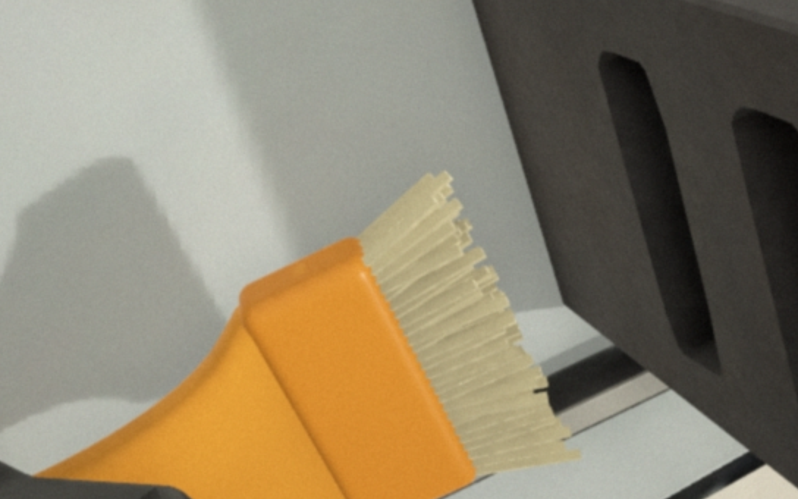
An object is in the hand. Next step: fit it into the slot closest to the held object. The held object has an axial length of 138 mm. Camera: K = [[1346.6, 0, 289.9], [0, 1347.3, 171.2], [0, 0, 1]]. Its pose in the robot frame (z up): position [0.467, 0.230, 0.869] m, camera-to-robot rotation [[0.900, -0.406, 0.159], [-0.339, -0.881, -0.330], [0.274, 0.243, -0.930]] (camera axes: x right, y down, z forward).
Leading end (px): (517, 313)
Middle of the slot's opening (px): (662, 218)
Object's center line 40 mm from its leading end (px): (185, 466)
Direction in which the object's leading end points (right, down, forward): [0.90, -0.43, -0.10]
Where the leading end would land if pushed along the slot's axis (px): (677, 235)
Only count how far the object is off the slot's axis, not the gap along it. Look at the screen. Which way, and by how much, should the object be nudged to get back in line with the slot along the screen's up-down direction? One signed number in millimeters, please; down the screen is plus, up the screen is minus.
-2.4 mm
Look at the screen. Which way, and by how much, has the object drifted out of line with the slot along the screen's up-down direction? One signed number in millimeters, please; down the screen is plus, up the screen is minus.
+2.4 mm
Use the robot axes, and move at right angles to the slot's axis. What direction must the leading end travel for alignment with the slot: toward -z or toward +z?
-z
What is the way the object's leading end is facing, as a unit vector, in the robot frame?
[0.97, 0.11, 0.23]
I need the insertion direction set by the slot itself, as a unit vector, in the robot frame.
[1.00, 0.00, 0.00]
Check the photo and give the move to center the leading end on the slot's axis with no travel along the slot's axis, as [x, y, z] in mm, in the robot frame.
[0.0, 1.3, -2.5]
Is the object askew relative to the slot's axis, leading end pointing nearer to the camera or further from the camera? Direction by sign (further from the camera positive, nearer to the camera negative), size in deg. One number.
-14.9
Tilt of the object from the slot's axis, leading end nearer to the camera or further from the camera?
Nearer
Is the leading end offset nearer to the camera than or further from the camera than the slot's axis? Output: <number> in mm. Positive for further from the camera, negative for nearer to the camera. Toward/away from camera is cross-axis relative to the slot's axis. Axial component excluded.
-1.6
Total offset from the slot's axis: 2.8 mm
